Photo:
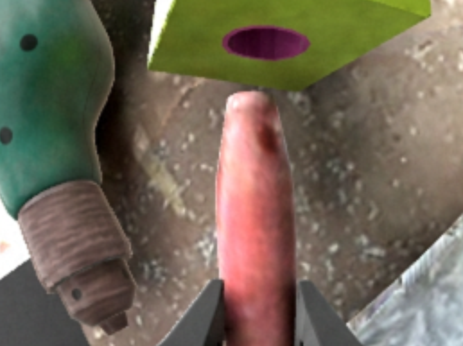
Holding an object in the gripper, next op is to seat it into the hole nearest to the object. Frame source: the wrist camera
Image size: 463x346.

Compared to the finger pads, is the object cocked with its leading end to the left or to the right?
left
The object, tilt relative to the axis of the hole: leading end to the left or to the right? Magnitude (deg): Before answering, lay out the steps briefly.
Leading end at (250, 98)
50 mm back along its center line: (256, 291)
If it were straight, that would be at (240, 290)
The difference has a component of 16.0 px to the right
At about 3.95 px/mm, that's 16.0 / 3.95 = 4.1 mm
Its back end leans asin(4.1 / 50) = 5° that way, so its leading end points to the left
Answer: left, 5°
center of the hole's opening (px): (265, 44)
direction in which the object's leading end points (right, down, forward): [-0.03, -0.98, 0.18]
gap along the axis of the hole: 15.5 mm
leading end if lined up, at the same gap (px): (262, 99)
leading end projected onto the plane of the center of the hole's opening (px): (253, 44)
